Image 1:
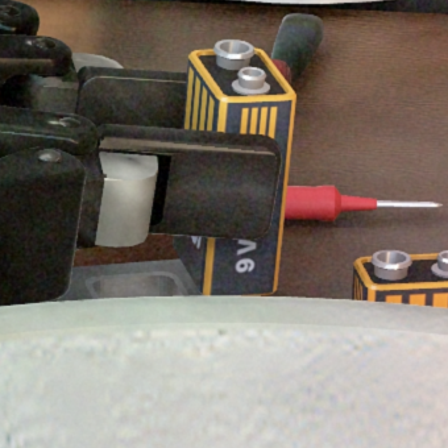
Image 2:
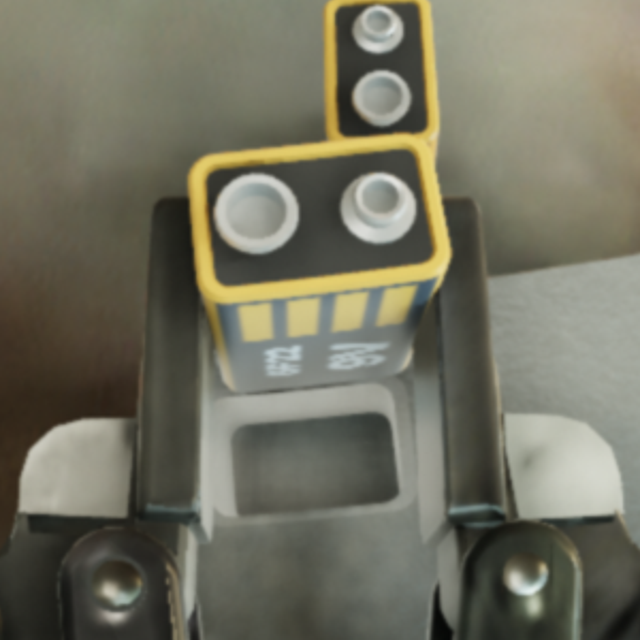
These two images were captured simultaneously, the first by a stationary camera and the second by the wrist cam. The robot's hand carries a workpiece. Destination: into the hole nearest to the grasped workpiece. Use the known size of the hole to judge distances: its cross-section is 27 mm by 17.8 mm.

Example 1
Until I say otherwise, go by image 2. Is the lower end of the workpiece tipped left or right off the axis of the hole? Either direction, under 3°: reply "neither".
Left

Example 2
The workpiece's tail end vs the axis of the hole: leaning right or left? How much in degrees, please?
Right, 4.3°

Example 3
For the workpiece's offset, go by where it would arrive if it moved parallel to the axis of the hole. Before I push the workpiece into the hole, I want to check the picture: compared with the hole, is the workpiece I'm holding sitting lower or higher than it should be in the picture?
higher

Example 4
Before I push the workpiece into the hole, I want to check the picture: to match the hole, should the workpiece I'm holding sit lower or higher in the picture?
lower

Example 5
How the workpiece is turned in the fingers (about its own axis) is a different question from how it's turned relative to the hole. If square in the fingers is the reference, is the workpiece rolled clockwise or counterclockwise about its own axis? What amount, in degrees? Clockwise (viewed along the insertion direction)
Counterclockwise, 6.7°
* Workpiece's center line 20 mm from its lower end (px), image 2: (313, 286)

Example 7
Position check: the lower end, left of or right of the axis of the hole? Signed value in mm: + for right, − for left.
1.7

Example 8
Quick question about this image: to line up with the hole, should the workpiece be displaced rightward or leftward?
It should be displaced leftward.
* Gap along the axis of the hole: 7.5 mm
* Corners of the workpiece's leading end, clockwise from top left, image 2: (212, 282), (394, 261), (412, 373), (224, 396)
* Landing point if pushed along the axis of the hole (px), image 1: (223, 301)
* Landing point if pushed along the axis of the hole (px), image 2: (314, 339)
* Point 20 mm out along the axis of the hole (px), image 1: (145, 214)

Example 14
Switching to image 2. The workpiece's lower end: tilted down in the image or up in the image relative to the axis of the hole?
Down

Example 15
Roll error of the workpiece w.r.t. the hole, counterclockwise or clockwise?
Counterclockwise

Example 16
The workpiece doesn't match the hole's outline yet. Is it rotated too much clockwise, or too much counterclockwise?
It's rotated too much counterclockwise.
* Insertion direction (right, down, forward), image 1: [-0.01, 0.92, 0.39]
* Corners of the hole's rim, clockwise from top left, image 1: (89, 280), (170, 274), (201, 324), (117, 331)
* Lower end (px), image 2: (311, 328)
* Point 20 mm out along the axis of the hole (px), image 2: (292, 432)
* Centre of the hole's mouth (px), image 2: (303, 450)
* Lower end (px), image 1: (224, 269)
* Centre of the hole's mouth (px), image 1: (144, 302)
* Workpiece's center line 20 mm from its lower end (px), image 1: (231, 183)

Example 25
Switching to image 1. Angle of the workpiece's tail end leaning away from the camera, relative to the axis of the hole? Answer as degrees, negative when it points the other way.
-3.8

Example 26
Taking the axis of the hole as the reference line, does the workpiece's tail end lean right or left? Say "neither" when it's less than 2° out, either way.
Right
